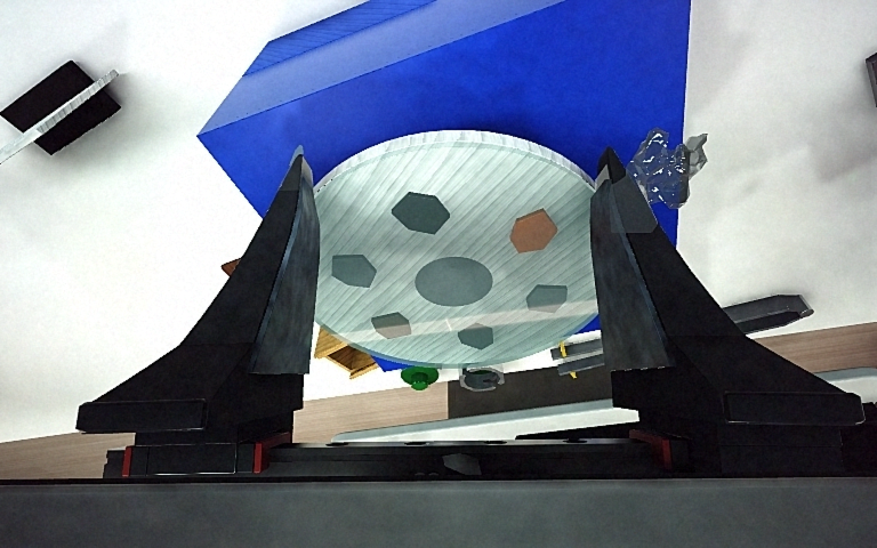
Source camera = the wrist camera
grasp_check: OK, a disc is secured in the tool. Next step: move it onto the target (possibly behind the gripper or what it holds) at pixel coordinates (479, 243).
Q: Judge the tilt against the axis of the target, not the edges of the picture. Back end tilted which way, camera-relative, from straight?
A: Away from the camera.

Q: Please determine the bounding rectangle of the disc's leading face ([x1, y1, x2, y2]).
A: [292, 130, 616, 352]

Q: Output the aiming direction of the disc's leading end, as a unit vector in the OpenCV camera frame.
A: [0.00, -0.76, 0.66]

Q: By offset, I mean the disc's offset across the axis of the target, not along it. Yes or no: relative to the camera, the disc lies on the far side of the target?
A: No

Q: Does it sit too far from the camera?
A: No.

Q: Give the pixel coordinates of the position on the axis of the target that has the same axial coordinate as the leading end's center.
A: [484, 285]

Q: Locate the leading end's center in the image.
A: [453, 271]

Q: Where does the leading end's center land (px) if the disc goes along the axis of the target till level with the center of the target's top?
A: [451, 229]

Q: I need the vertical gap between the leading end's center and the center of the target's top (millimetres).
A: 26 mm
